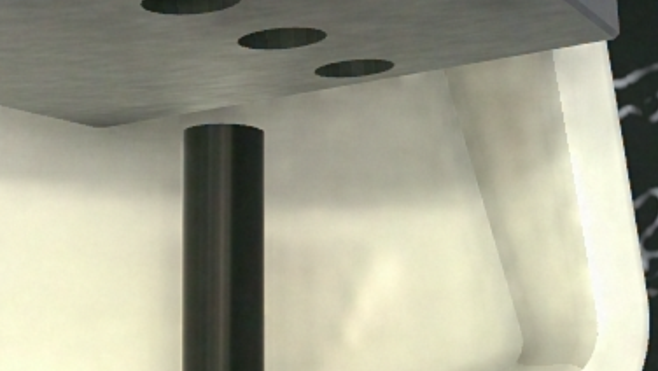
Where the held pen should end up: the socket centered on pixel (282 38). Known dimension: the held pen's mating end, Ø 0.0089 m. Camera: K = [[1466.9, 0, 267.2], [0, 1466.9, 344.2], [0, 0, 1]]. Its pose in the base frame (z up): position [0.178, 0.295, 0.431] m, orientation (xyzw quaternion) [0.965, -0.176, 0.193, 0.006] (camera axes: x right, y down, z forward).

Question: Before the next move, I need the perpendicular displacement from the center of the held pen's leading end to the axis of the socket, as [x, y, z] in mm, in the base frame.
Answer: [5.9, -1.8, 3.9]

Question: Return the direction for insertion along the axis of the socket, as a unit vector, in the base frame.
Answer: [0.29, 0.96, 0.00]

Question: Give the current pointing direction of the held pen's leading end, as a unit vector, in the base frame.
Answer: [0.37, 0.93, -0.01]

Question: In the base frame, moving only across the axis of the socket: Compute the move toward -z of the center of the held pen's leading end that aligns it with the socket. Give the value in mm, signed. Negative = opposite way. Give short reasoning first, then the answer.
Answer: Move to the right ≈ 7.1 mm, along [0.89, -0.27, 0.38]
Move away from the viewer ≈ -1.3 mm, along [0.36, -0.11, -0.92]
z: 7.1 × 0.38 + -1.3 × -0.92 = 3.9 mm
So: -3.9

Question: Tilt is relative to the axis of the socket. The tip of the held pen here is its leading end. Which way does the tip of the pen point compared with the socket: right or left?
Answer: Right

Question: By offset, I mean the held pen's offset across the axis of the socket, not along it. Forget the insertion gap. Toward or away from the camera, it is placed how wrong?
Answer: Too far away from the camera

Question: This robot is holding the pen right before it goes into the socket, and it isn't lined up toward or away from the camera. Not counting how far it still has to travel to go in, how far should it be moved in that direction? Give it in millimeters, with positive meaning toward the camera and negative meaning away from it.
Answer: +1.3 mm

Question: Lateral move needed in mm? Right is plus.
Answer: 7.1 mm

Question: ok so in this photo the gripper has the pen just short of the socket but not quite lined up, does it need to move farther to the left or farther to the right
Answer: farther to the right

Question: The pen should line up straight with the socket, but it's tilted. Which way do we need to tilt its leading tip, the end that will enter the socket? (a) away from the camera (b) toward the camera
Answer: b

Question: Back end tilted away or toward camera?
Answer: toward

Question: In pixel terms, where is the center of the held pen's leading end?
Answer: [223, 132]

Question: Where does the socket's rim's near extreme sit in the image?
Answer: [282, 27]

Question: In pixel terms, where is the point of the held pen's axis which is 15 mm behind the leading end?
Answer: [223, 269]

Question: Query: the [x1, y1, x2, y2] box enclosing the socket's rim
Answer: [237, 27, 326, 49]

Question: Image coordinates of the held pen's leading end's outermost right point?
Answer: [264, 132]

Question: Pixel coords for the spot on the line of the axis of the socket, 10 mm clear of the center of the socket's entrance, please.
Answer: [289, 130]

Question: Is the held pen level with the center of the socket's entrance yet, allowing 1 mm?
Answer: no

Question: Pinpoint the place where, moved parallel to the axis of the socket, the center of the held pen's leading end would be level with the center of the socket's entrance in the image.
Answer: [216, 46]

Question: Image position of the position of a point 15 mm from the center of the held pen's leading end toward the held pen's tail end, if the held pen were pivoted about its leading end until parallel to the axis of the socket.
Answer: [233, 269]

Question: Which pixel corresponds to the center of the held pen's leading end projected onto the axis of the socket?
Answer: [288, 125]
